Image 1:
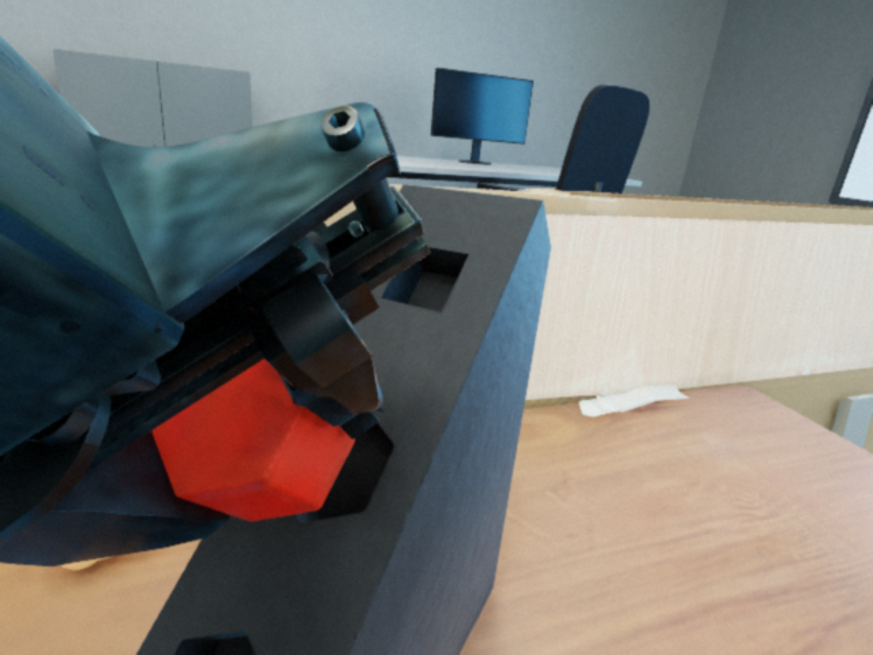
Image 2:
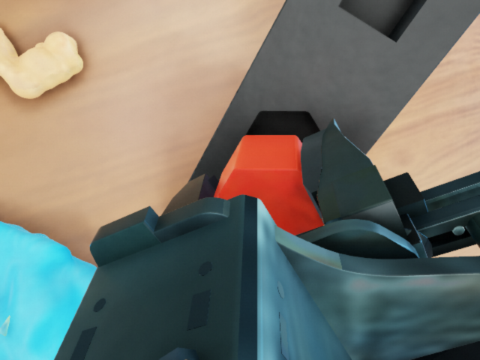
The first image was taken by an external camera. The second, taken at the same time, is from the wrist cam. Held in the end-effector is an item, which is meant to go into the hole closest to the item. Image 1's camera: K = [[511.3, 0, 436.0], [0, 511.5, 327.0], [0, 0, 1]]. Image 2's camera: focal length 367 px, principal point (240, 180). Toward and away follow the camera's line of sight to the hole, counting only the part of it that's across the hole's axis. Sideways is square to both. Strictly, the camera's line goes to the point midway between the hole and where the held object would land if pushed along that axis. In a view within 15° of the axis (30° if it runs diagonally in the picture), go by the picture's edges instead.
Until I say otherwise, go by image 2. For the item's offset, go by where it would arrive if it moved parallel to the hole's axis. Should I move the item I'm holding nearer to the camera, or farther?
I should move it nearer.
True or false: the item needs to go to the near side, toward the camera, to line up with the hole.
True
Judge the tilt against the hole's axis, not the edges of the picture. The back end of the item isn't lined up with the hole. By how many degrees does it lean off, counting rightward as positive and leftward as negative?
+4°
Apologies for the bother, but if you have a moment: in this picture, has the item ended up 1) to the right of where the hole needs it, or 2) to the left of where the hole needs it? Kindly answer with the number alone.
2
